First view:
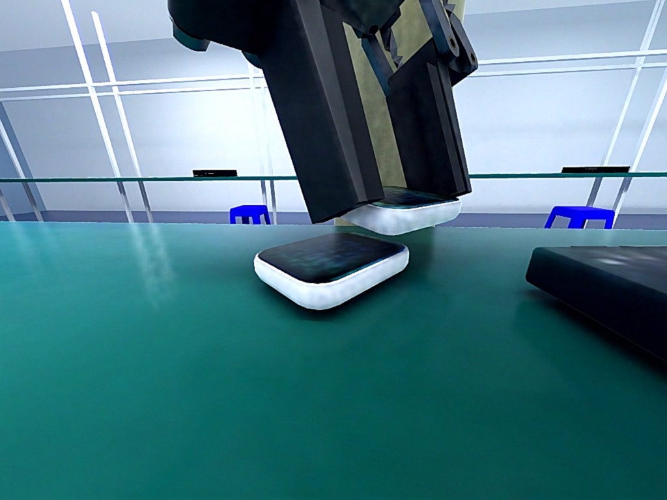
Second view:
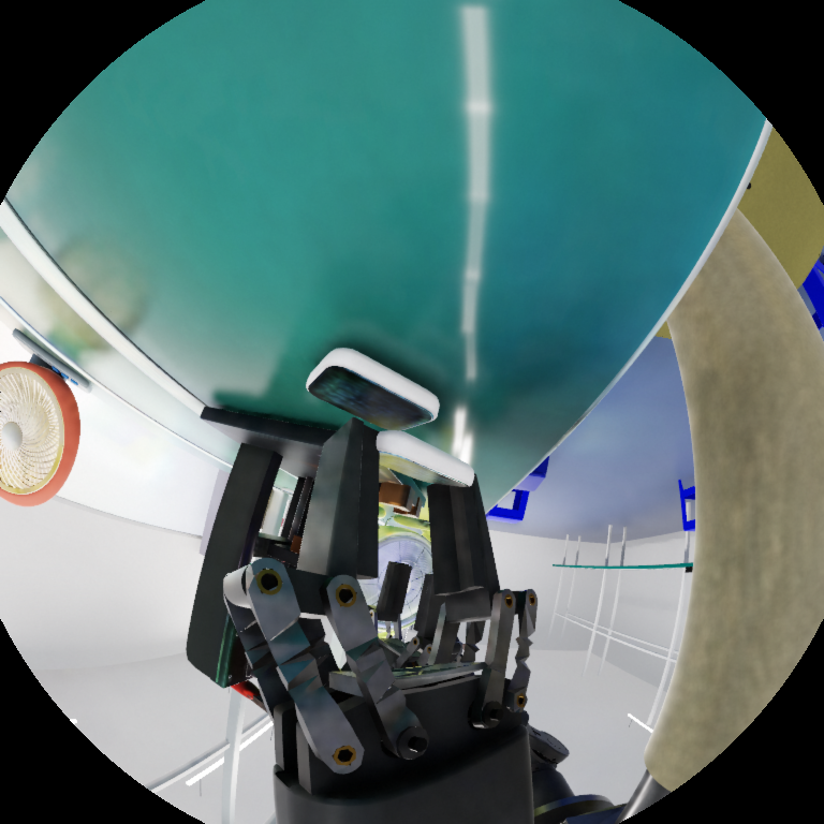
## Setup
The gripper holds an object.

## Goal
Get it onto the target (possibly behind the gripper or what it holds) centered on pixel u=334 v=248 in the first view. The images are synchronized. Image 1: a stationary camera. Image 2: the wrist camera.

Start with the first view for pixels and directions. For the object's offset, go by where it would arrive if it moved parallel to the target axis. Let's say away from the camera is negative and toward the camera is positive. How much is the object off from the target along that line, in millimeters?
-19.9 mm
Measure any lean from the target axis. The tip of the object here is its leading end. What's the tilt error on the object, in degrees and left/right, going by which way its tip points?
4.9° left
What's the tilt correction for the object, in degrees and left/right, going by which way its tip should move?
4.9° right
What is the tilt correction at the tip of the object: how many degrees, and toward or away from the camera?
4.0° toward the camera
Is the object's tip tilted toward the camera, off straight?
No.
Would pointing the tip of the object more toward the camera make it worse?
No
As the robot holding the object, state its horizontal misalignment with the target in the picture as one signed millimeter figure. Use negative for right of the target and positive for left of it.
-20.4 mm
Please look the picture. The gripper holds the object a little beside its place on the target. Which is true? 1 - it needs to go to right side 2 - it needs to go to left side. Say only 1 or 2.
2
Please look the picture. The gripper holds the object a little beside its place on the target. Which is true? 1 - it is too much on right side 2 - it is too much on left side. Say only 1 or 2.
1
